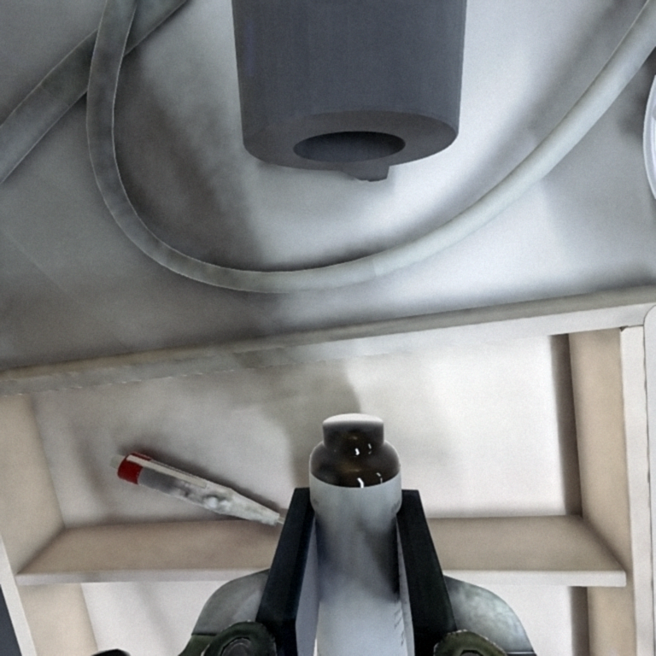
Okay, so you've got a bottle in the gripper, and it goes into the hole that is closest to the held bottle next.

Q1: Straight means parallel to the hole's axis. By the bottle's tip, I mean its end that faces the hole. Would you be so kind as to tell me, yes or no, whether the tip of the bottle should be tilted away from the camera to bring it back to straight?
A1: No

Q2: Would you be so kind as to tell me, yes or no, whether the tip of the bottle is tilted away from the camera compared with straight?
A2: Yes

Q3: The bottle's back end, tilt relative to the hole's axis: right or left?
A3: Right

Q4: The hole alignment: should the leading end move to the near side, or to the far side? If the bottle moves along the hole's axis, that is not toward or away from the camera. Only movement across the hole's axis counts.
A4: Far side

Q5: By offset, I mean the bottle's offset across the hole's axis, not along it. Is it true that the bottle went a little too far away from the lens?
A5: No

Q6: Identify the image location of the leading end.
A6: [352, 423]

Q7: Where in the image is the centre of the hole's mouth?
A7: [348, 149]

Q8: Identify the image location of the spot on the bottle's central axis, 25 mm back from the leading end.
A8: [356, 515]

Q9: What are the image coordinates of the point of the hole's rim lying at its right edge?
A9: [405, 146]

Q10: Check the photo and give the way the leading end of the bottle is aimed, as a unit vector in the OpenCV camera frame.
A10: [-0.04, -1.00, -0.05]

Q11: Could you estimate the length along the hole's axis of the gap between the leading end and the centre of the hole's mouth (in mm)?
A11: 66.8

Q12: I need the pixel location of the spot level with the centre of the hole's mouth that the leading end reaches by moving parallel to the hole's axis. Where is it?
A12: [350, 139]

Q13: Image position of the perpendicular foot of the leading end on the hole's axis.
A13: [351, 409]

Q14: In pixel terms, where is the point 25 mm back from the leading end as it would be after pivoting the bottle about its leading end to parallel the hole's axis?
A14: [353, 502]
